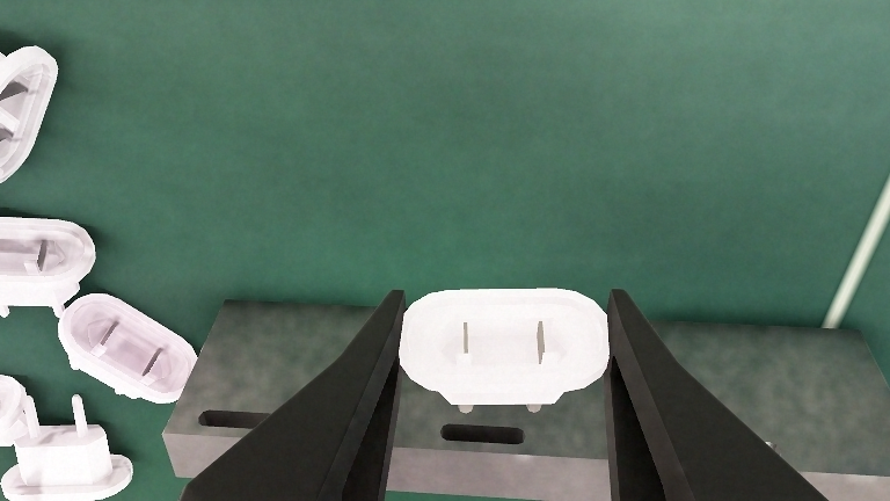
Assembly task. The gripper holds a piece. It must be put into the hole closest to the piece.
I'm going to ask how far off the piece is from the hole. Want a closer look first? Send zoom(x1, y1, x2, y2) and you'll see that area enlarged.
zoom(340, 131, 710, 501)
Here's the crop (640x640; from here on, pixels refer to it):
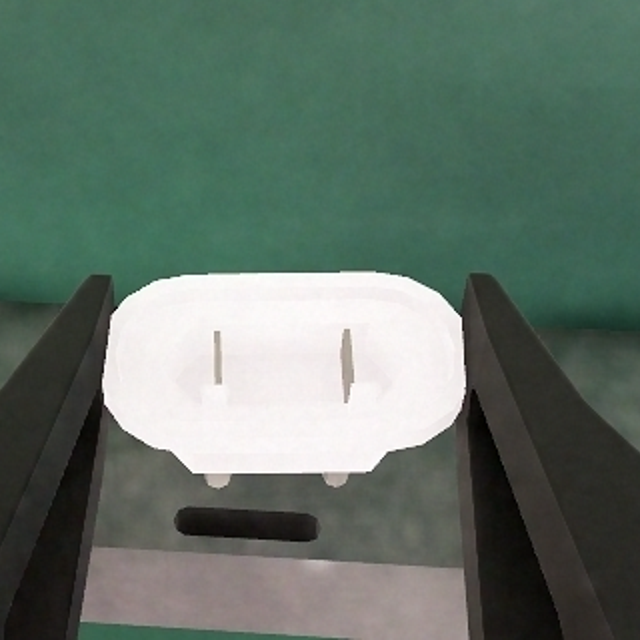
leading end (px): (276,479)
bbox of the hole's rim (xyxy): [173, 506, 321, 542]
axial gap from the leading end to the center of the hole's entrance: 1.35 cm

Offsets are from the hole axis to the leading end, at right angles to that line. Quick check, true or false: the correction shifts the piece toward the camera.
False

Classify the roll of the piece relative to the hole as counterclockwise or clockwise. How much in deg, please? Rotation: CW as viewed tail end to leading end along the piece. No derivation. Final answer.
counterclockwise, 4.2°

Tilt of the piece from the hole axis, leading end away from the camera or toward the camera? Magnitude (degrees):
away, 17.8°

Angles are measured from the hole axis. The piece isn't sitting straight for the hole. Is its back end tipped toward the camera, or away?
Toward
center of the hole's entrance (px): (247,524)

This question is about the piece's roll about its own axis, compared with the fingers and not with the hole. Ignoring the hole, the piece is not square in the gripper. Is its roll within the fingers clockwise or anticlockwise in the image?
Anticlockwise

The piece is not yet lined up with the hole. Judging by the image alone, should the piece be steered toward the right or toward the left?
Toward the left

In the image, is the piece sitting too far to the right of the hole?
Yes
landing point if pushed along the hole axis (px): (273,537)
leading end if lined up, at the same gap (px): (249,465)
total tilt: 17.8°
